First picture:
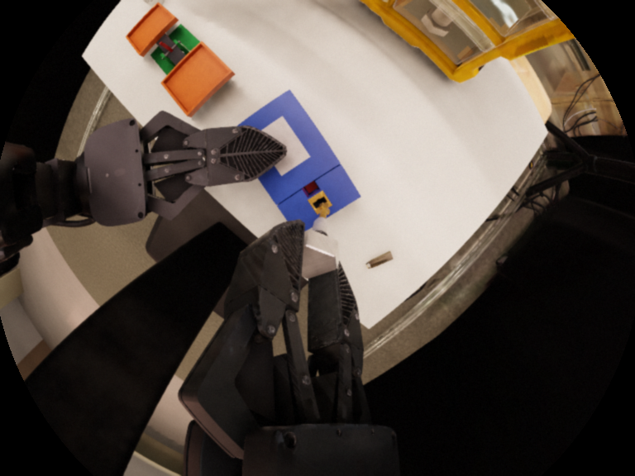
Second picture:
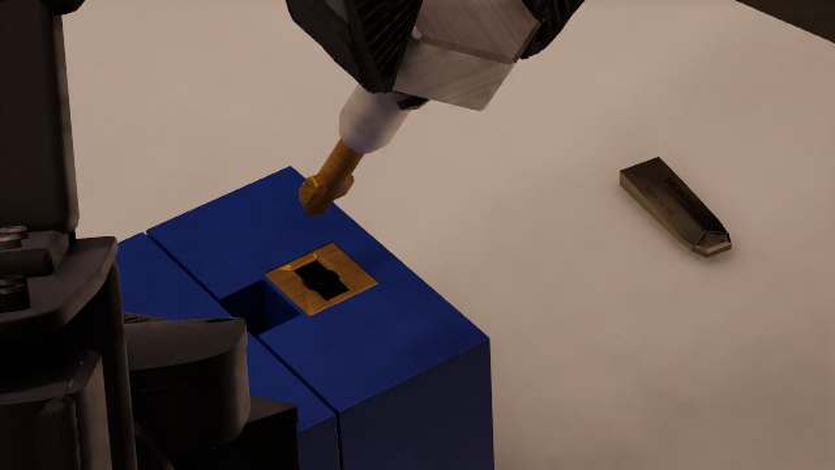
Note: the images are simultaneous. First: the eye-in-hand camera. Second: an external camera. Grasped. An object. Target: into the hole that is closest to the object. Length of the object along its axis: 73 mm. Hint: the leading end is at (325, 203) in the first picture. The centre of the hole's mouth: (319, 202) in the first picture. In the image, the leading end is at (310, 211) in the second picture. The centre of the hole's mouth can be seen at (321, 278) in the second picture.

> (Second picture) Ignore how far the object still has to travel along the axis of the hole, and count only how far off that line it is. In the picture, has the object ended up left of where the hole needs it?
Yes

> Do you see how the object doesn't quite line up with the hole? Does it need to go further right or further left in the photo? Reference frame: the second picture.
It needs to go further right.

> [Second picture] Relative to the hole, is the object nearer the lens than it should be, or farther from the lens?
Farther

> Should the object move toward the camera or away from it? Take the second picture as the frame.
toward

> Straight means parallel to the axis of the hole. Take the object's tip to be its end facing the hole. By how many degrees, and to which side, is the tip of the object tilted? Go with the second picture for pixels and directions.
26° to the left

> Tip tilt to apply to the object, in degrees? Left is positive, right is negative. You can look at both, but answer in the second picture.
-26°

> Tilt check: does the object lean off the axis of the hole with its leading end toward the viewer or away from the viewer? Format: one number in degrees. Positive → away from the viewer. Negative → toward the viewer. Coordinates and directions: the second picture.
12

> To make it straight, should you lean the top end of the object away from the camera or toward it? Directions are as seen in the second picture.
away

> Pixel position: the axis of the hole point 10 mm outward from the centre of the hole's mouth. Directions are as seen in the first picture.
(320, 204)

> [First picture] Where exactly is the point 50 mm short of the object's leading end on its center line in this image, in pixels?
(316, 241)

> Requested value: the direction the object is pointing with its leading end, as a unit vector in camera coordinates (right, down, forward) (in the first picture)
[0.17, -0.70, 0.69]

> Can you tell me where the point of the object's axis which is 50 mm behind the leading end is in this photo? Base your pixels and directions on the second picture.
(409, 59)

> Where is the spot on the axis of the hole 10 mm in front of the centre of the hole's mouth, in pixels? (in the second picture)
(318, 241)

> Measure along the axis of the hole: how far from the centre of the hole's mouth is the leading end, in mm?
14 mm

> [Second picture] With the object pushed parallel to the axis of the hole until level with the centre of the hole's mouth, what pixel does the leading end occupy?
(314, 263)

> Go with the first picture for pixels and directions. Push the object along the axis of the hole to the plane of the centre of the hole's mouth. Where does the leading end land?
(325, 201)
